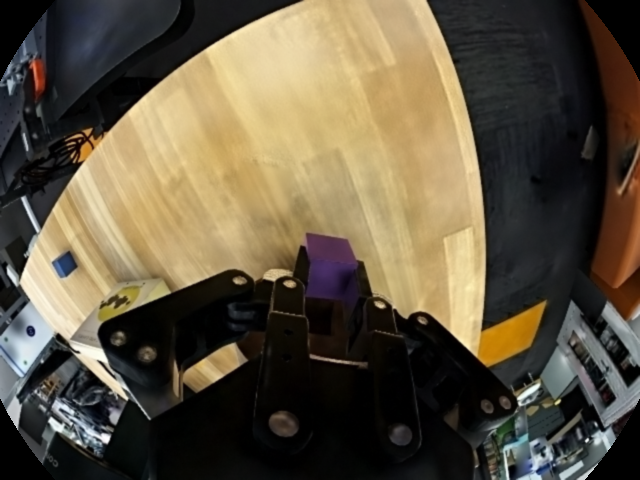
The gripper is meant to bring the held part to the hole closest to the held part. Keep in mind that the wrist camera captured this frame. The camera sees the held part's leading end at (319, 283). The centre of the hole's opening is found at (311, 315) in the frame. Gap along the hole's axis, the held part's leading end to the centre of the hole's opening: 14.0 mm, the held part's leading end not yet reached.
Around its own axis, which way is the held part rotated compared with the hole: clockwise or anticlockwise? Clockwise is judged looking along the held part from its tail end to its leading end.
Anticlockwise

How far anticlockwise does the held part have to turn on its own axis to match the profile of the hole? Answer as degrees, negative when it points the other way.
-10

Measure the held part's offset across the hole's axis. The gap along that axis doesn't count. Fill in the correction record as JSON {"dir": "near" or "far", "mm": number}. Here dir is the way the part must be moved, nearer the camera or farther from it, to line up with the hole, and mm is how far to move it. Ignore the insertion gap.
{"dir": "near", "mm": 13.1}

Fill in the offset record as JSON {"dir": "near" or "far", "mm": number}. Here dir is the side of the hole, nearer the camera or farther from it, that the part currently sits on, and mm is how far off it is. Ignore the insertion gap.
{"dir": "far", "mm": 13.1}

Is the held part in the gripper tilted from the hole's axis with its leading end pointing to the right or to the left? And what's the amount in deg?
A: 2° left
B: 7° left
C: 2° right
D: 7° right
B

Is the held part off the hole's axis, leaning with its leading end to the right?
No

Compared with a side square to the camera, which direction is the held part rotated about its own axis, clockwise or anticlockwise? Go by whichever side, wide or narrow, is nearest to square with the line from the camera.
Anticlockwise

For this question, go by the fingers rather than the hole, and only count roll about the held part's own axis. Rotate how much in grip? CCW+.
-11°

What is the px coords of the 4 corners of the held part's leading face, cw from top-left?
(296, 267), (335, 272), (343, 300), (299, 296)

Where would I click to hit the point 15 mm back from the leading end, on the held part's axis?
(325, 263)

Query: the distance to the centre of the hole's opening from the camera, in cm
14.5 cm

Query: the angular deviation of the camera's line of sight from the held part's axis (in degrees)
51

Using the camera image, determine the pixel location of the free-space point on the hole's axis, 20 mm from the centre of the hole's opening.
(315, 289)

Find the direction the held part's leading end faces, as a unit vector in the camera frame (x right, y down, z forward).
[-0.25, 0.84, 0.48]

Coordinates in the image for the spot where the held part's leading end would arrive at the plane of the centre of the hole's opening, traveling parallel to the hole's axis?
(316, 300)
